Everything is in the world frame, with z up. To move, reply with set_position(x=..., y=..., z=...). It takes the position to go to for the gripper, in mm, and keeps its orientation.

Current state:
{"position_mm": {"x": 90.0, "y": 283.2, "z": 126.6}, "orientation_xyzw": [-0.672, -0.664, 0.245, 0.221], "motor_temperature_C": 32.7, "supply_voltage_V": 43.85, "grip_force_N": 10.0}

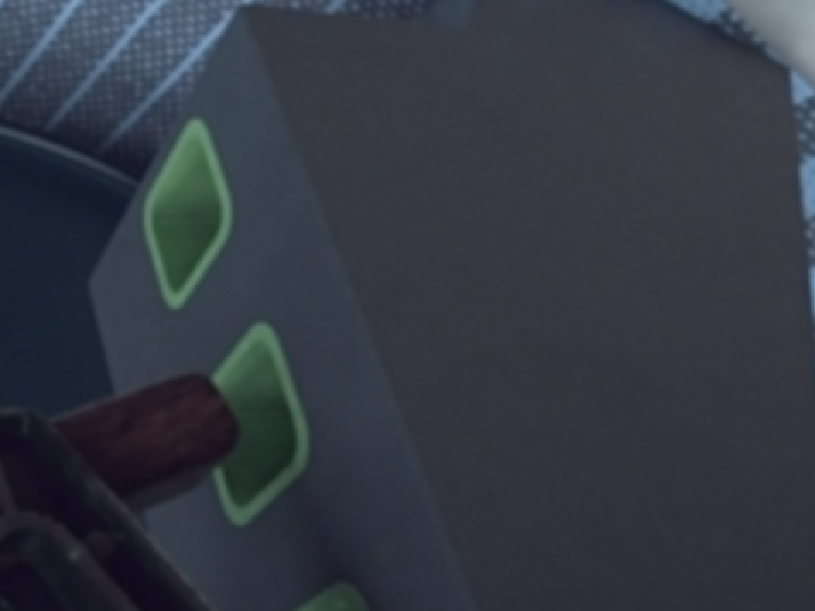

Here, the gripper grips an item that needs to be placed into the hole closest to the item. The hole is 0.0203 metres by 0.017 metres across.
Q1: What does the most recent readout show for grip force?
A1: 10.0 N
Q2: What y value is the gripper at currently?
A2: 283.2
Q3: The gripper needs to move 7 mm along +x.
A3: set_position(x=97.0, y=283.2, z=126.6)
